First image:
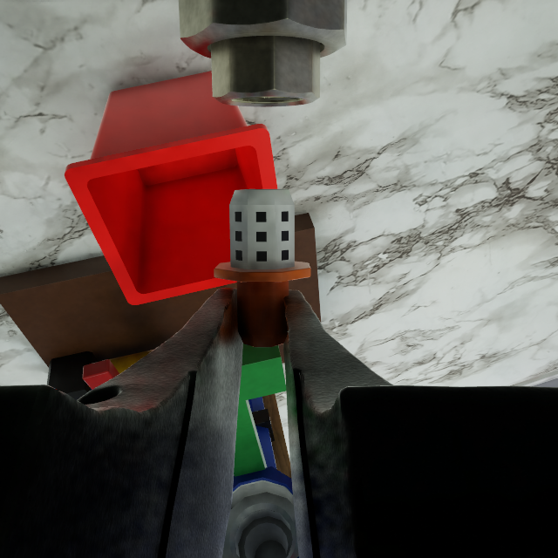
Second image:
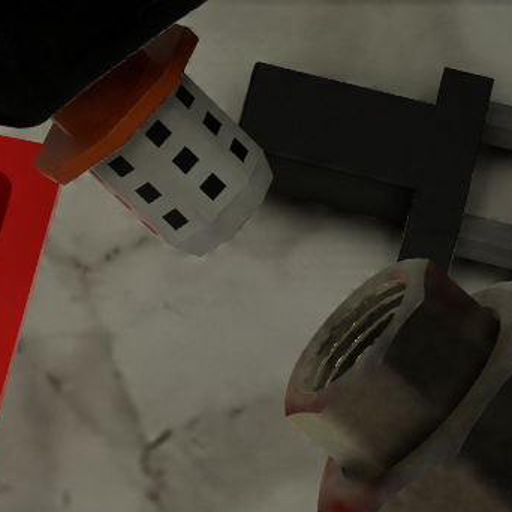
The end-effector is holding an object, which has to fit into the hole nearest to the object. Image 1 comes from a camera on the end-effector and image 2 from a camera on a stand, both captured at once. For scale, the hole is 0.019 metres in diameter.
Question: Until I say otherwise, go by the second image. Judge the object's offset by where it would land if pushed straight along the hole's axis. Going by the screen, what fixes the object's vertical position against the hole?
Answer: Bring it lower
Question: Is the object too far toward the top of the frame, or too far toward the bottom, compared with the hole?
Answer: Too far toward the top
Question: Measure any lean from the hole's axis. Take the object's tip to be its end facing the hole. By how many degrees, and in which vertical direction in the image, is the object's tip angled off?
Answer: 3° down
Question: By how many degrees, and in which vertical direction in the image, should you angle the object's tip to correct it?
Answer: 3° up
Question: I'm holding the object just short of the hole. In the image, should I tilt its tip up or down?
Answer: Up
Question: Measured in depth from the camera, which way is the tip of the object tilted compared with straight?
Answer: Away from the camera
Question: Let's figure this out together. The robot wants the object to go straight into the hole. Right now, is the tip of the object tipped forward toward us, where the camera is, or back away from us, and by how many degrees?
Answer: Back away from us, 2 degrees.
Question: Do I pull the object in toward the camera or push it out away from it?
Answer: Pull it in toward the camera, 1.2 mm.
